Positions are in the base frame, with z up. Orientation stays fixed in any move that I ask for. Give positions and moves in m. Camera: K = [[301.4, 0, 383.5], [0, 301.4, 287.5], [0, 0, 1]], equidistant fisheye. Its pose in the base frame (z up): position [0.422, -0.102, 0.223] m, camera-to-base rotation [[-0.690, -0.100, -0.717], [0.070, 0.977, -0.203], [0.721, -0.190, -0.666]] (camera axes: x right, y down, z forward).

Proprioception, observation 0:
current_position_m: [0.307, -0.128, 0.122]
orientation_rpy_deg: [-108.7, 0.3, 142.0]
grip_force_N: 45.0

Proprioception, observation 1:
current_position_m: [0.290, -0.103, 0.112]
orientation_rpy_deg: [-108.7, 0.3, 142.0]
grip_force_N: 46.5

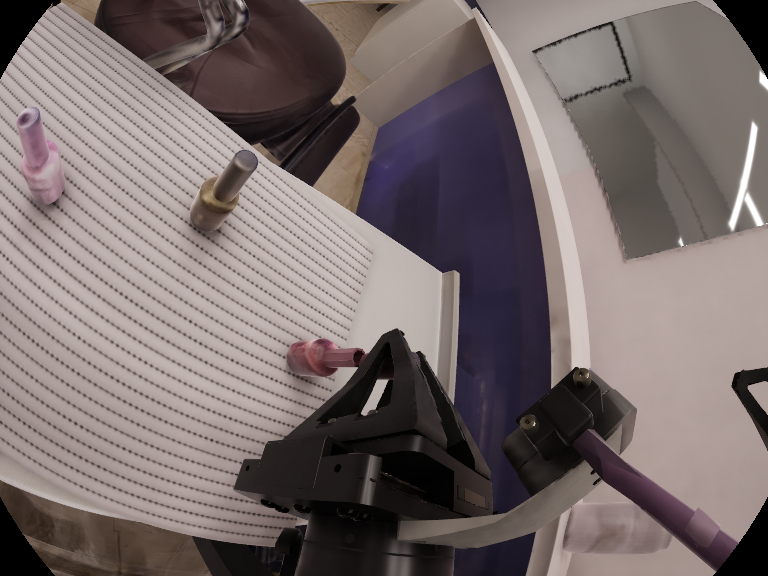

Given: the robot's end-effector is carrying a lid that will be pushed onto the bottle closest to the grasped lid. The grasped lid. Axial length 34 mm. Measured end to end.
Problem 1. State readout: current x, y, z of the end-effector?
[0.290, -0.103, 0.112]
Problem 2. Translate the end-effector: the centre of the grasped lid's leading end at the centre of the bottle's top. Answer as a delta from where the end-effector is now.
[0.003, -0.005, -0.004]
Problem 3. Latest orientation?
[-108.7, 0.3, 142.0]
